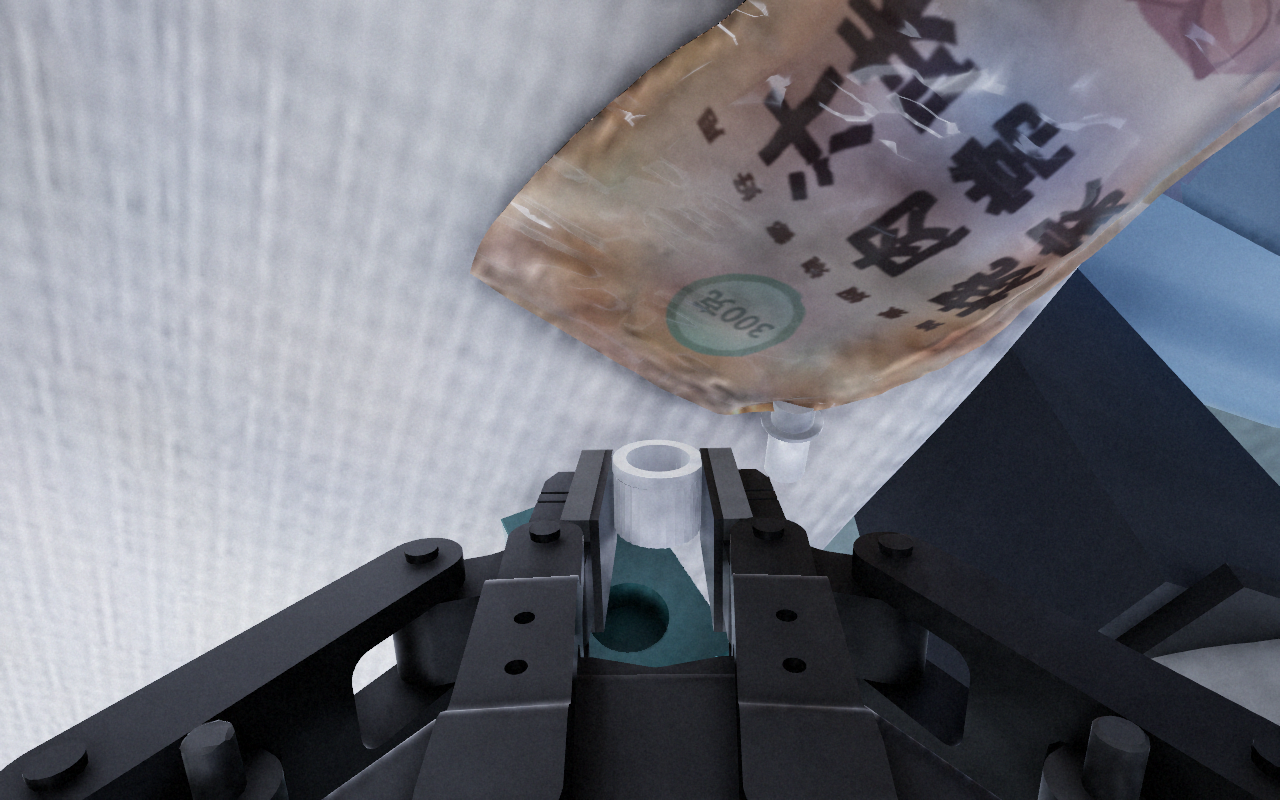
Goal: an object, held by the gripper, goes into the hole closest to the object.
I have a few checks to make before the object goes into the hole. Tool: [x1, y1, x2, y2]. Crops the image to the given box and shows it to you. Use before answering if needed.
[520, 380, 860, 720]
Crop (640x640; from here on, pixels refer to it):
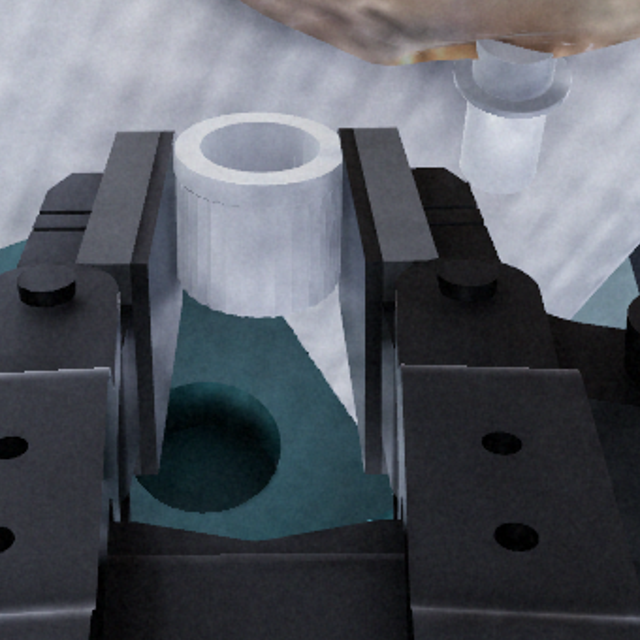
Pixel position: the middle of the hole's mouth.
[204, 444]
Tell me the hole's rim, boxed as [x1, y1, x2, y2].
[128, 382, 280, 512]
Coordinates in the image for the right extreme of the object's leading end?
[339, 276]
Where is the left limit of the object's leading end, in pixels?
[177, 276]
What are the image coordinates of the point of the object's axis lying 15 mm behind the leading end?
[259, 158]
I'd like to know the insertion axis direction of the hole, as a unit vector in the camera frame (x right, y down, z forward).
[0.01, 0.78, 0.63]
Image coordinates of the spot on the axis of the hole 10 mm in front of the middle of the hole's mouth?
[202, 397]
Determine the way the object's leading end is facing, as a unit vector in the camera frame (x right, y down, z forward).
[0.00, 0.94, 0.35]
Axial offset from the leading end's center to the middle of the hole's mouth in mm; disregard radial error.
33.3 mm
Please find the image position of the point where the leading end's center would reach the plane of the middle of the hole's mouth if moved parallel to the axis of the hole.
[258, 447]
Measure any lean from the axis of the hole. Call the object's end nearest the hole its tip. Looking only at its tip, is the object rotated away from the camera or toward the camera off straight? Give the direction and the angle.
Toward the camera, 18.5°
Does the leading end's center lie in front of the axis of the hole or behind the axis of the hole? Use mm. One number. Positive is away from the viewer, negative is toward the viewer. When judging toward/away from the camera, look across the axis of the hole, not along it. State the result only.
-0.5
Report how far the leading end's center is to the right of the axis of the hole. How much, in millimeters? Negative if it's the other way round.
7.0
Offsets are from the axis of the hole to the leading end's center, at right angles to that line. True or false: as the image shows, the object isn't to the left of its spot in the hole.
True
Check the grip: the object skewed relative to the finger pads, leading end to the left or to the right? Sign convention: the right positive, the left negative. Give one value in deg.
-1.7
